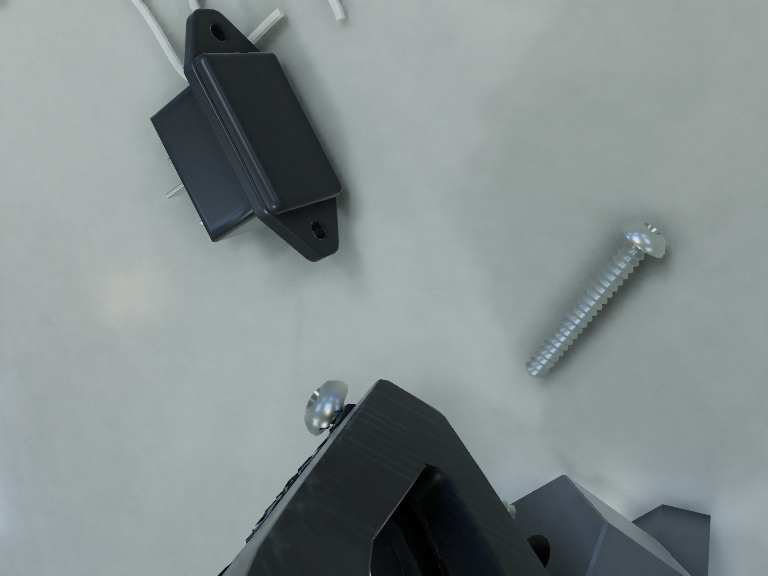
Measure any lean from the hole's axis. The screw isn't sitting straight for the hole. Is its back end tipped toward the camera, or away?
Away
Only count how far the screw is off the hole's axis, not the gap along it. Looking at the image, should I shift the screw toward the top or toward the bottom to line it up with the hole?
Shift it toward the bottom of the image.
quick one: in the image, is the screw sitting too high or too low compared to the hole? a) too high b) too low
a
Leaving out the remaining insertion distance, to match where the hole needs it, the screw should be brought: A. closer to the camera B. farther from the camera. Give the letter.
B
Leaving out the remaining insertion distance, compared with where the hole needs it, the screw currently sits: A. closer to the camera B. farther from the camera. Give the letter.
A
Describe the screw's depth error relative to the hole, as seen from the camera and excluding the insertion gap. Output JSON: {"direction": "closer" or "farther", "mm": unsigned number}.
{"direction": "closer", "mm": 3.5}
